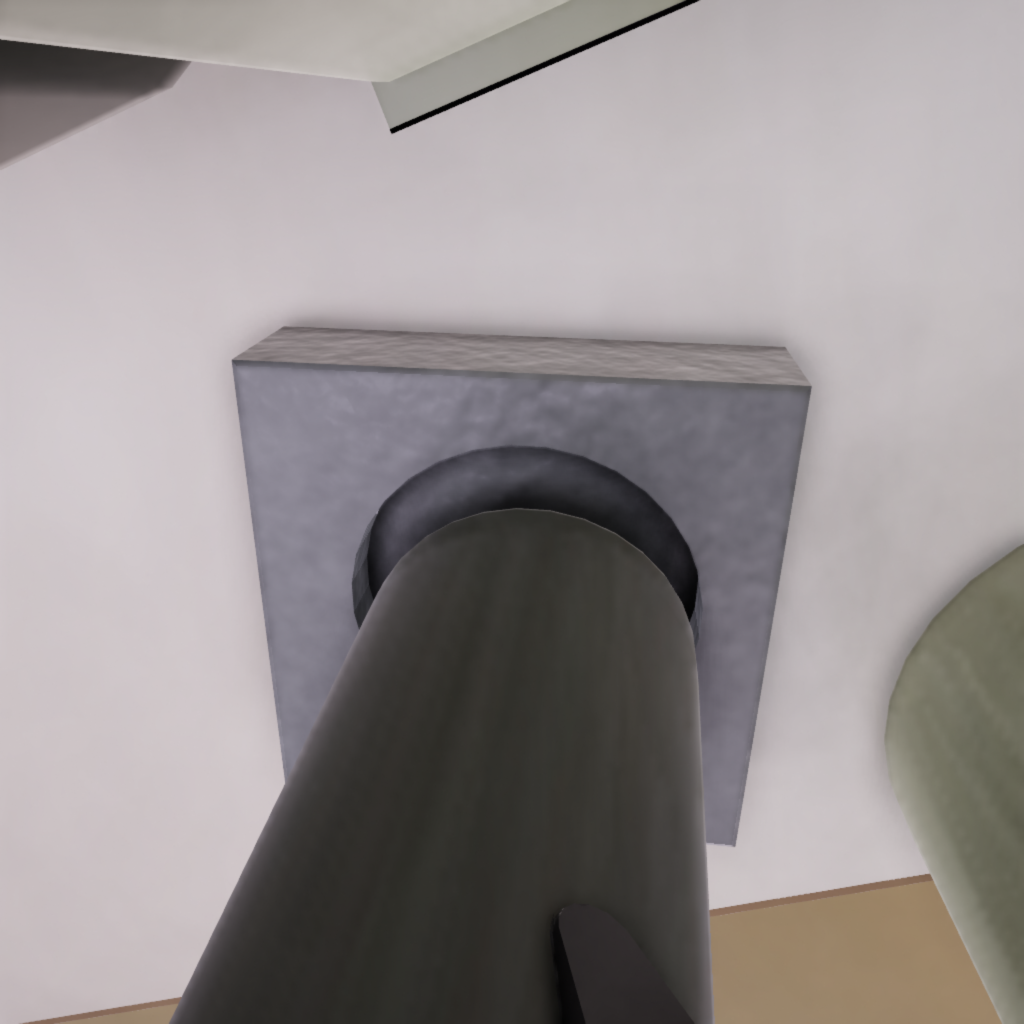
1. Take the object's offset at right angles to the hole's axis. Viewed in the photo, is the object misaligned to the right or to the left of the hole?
Right
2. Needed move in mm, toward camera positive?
7.4 mm
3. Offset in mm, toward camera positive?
-7.4 mm
